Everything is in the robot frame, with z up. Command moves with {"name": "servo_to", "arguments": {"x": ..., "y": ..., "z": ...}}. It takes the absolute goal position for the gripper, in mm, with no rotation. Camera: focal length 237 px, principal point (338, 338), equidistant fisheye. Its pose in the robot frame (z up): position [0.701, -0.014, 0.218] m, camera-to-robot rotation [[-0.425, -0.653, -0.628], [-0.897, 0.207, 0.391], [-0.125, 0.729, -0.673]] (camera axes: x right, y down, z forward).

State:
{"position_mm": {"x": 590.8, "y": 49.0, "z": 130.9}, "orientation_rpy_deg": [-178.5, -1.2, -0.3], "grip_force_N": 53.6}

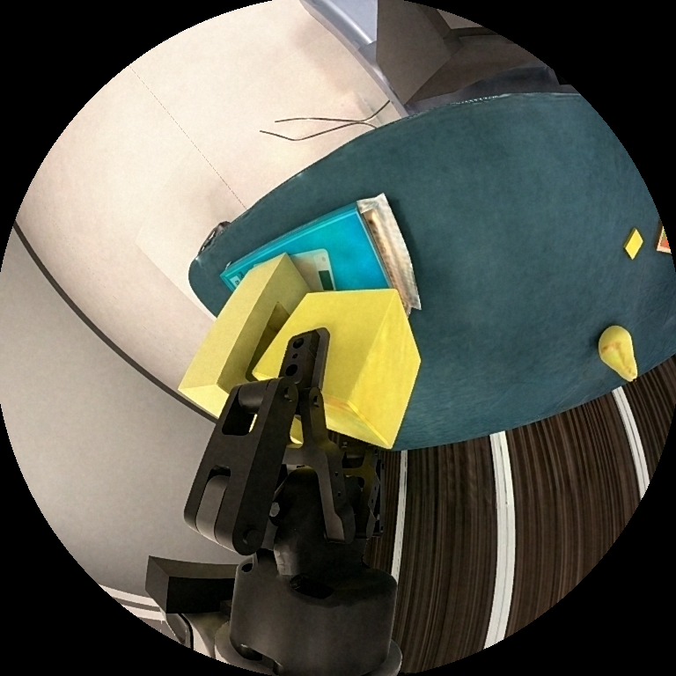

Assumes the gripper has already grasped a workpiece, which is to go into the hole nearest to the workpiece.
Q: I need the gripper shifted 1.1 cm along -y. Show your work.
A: Now at {"x": 590.8, "y": 49.0, "z": 130.9}
Move by {"x": 0.0, "y": -11.0, "z": 0.0}
x: 590.8 + 0.0 = 590.8
y: 49.0 - 11.0 = 38.0
z: 130.9 + 0.0 = 130.9
Answer: {"name": "servo_to", "arguments": {"x": 590.8, "y": 38.0, "z": 130.9}}
